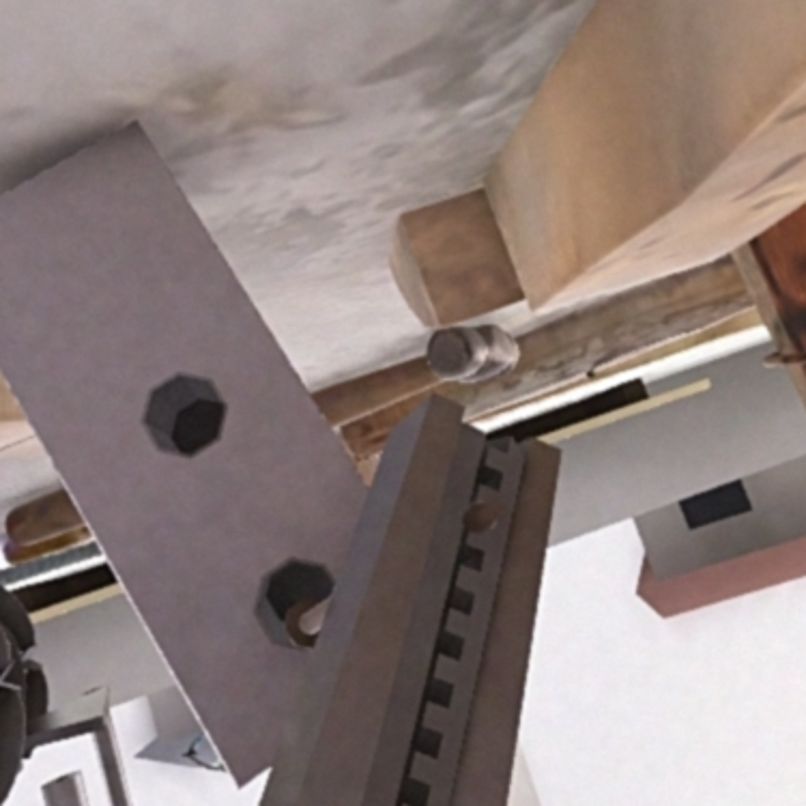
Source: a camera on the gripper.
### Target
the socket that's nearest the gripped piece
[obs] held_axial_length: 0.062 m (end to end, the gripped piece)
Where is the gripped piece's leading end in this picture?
(306, 624)
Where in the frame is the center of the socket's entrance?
(298, 603)
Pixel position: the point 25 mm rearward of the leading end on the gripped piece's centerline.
(365, 588)
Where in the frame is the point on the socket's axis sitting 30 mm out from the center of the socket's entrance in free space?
(296, 624)
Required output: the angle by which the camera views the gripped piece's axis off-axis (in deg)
19
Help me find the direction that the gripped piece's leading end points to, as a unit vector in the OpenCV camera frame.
[-0.33, 0.47, 0.82]
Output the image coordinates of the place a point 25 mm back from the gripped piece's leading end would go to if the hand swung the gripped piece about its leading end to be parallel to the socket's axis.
(306, 646)
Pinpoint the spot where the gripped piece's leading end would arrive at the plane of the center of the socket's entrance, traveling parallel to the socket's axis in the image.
(306, 622)
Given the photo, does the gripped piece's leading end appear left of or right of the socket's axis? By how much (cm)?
0.1 cm right
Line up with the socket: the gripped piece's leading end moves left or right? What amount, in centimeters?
0.1 cm left
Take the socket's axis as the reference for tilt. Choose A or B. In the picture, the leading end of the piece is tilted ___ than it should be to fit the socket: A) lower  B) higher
A
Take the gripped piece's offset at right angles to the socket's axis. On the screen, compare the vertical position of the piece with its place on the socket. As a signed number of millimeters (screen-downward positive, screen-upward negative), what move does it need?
-3 mm
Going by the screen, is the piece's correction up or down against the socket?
The correction is up on the screen.
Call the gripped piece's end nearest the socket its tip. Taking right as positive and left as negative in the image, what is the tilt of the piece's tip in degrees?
-16°
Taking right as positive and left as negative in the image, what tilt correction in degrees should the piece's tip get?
16°
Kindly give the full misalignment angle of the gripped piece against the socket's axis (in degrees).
22
